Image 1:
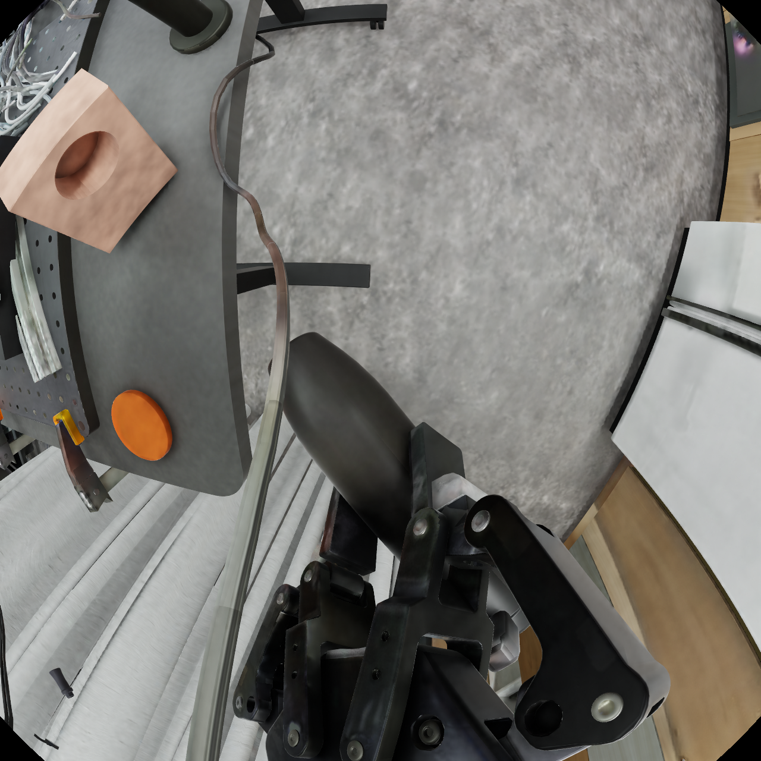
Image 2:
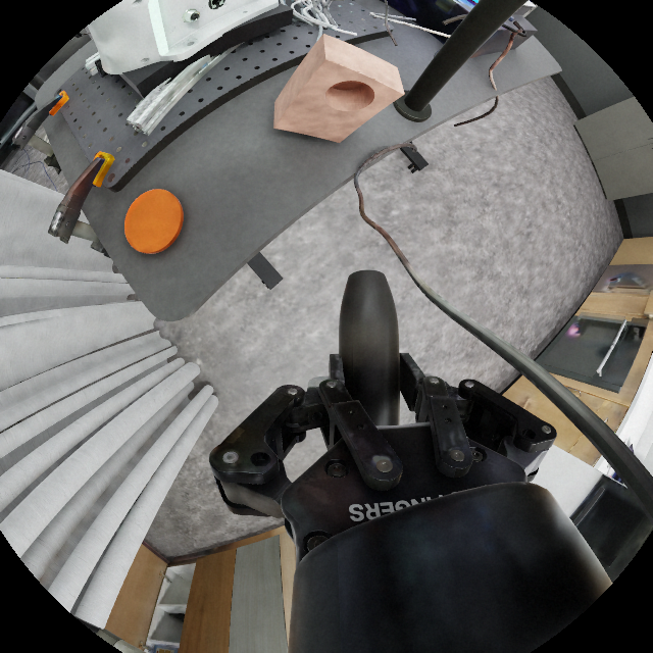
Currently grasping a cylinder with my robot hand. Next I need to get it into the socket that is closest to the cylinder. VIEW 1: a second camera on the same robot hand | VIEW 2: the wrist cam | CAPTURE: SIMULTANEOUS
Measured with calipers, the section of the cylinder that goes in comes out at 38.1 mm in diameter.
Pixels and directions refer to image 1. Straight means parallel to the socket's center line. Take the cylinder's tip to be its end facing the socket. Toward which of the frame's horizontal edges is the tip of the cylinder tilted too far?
Toward the top edge
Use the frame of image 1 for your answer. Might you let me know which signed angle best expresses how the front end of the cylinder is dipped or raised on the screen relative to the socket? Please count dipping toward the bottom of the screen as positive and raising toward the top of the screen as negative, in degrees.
-12°
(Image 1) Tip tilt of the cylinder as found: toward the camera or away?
As found, the tip is tilted 12° away from the camera.
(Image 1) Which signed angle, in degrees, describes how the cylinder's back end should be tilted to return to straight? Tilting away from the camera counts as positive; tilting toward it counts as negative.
+12°
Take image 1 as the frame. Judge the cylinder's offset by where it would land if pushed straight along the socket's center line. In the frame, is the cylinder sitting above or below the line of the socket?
Above
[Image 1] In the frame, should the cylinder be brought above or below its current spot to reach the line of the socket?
Below
